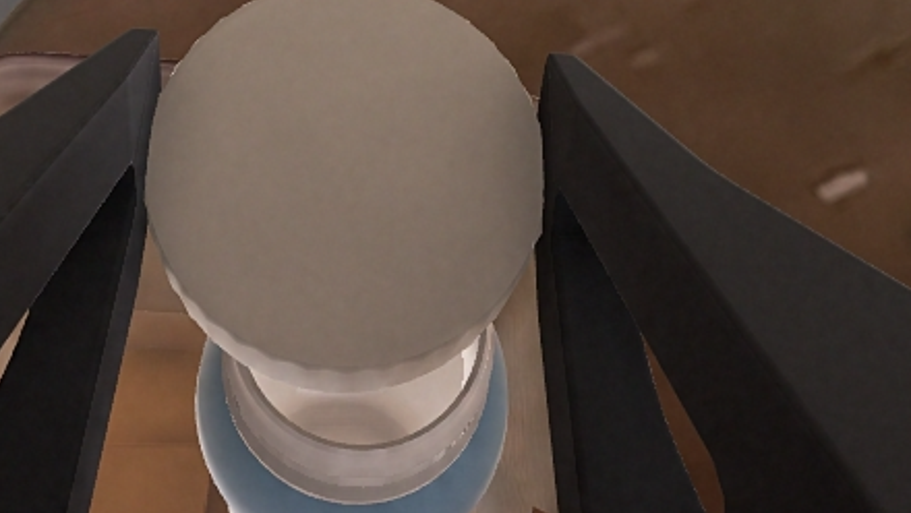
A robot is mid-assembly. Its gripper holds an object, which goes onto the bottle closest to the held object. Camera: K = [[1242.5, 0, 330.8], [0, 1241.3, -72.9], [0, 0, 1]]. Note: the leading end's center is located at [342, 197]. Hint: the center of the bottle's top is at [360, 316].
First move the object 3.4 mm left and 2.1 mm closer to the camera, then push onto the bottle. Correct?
No. That move goes the wrong way. Tilt the object's back end 6° farther from the camera, pivoting on its leading end. Move the object 3.4 mm right and 2.1 mm closer to the camera. Then push it straight on.
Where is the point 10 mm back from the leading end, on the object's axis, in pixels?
[344, 169]
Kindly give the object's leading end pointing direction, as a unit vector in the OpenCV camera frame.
[-0.01, 0.48, 0.88]
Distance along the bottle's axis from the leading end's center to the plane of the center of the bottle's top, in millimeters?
34.4 mm
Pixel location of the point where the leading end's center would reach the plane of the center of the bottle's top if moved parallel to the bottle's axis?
[336, 298]
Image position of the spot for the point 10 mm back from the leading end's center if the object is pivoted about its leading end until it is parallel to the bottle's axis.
[344, 160]
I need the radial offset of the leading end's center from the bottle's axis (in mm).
4.0 mm
